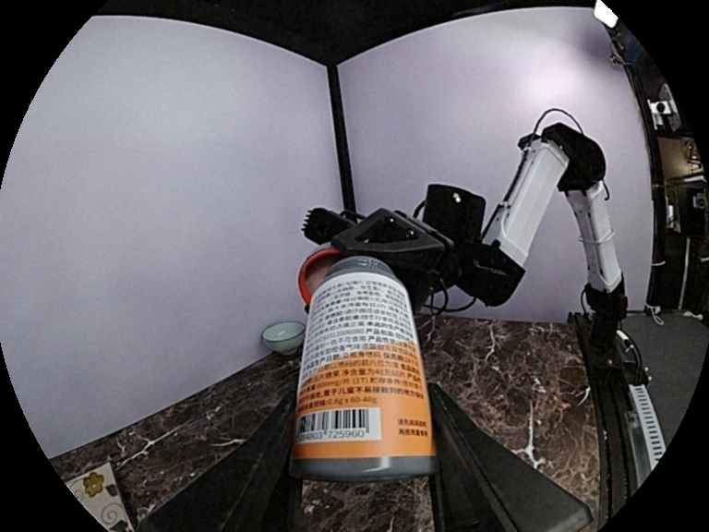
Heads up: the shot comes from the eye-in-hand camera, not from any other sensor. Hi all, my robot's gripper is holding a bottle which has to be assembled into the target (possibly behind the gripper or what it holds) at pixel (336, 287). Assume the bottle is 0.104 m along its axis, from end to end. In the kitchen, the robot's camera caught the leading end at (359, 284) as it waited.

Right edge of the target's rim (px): (372, 289)
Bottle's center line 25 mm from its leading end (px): (360, 316)
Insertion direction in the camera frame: [0.01, -0.39, 0.92]
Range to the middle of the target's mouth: 16.1 cm
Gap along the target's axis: 11.5 mm
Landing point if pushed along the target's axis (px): (359, 276)

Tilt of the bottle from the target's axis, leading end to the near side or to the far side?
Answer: Near side

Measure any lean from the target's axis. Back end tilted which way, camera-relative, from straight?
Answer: Away from the camera.

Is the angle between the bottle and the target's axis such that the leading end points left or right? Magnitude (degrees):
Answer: 2° left

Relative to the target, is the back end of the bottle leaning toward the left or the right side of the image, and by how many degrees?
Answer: Toward the right side, 2 degrees

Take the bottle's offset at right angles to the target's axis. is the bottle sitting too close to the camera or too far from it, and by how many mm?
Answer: too close to the camera, 9.0 mm
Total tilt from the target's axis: 15°
